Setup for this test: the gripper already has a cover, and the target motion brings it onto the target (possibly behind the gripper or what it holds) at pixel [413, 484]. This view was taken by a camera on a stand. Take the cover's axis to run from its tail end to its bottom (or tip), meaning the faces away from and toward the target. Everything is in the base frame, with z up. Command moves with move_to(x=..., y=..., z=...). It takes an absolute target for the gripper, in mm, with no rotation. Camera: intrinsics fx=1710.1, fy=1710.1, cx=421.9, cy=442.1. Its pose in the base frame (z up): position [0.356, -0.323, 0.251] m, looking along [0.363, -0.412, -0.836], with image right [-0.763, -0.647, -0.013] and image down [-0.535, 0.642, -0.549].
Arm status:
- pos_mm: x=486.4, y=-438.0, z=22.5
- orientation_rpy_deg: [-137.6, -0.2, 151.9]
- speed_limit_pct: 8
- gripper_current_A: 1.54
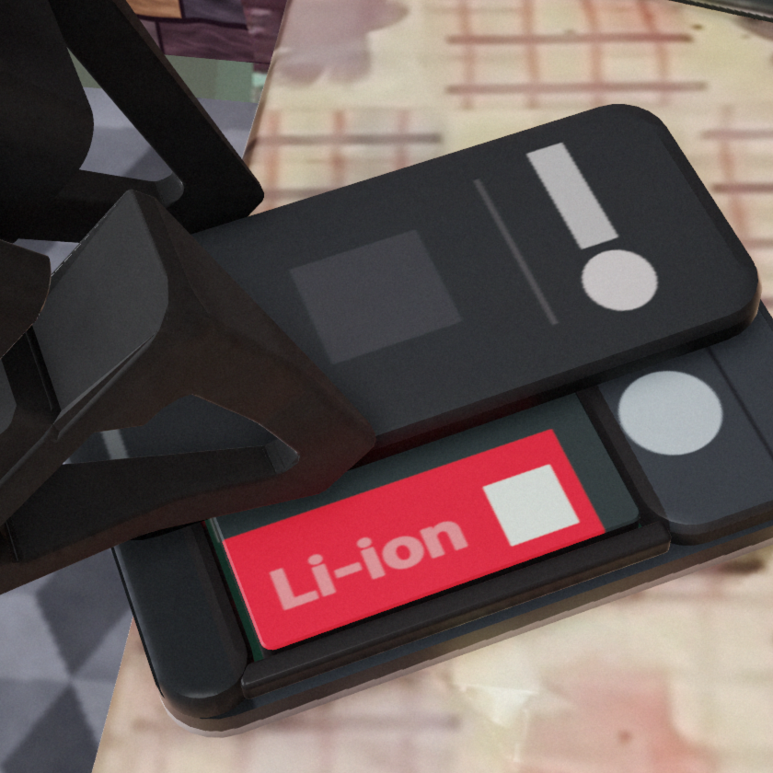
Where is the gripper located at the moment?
x=486.4, y=-438.0, z=22.5
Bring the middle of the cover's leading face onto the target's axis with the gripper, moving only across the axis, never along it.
move_to(x=462.7, y=-415.4, z=22.5)
